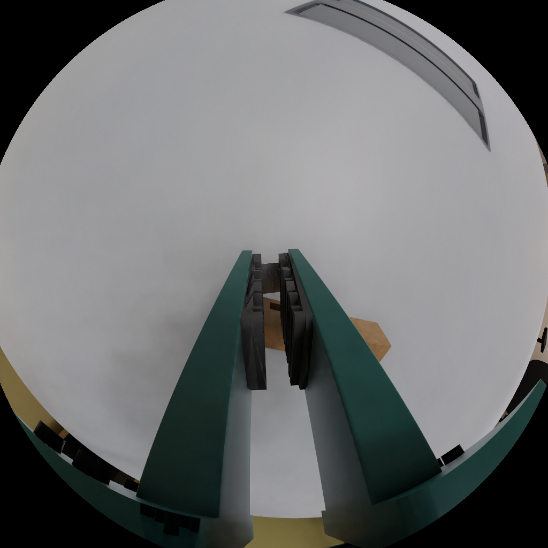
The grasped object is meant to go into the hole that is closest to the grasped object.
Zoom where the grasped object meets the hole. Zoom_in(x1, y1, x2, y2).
zoom_in(230, 230, 330, 330)
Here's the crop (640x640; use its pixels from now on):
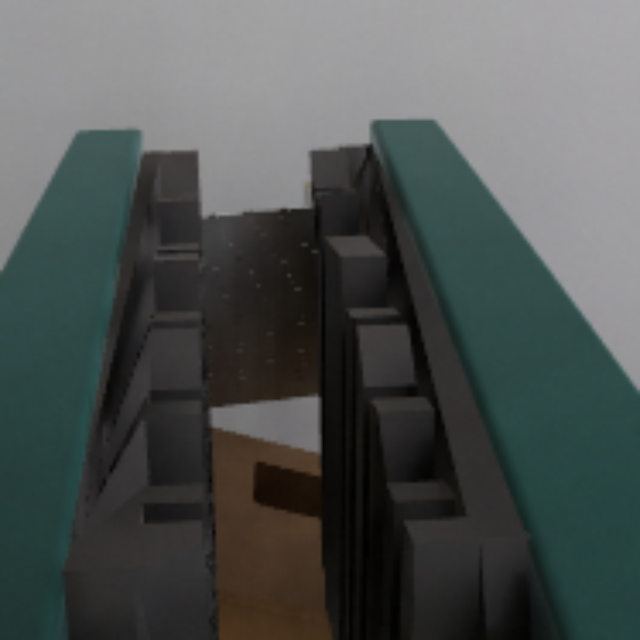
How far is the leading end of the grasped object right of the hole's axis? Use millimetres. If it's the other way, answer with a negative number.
-6.8
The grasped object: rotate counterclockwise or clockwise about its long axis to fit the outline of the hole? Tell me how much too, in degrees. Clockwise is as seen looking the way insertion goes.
Clockwise, 12°
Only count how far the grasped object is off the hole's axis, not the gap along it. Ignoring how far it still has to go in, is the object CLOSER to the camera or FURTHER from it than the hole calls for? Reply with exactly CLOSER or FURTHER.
CLOSER
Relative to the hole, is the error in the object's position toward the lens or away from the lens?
Toward the lens
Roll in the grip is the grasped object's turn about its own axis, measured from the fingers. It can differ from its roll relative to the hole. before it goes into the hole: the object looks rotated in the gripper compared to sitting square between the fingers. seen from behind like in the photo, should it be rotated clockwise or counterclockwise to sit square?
clockwise
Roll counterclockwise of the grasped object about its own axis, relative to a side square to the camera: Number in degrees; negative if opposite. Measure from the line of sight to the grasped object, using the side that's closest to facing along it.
10
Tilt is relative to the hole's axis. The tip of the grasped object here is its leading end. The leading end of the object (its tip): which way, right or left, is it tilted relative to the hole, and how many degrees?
Right, 16°
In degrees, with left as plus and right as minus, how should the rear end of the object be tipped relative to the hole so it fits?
-16°
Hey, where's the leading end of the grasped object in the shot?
[254, 385]
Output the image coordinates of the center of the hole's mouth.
[320, 497]
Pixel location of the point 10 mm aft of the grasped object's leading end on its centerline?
[249, 249]
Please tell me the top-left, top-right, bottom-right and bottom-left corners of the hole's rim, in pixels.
[255, 460], [383, 491], [387, 534], [252, 503]
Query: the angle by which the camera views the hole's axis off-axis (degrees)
58°
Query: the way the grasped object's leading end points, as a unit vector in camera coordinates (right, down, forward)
[0.02, 0.91, 0.42]
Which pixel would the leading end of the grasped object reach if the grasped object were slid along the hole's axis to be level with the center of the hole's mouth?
[224, 479]
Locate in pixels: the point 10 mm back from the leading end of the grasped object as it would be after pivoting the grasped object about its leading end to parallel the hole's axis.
[294, 254]
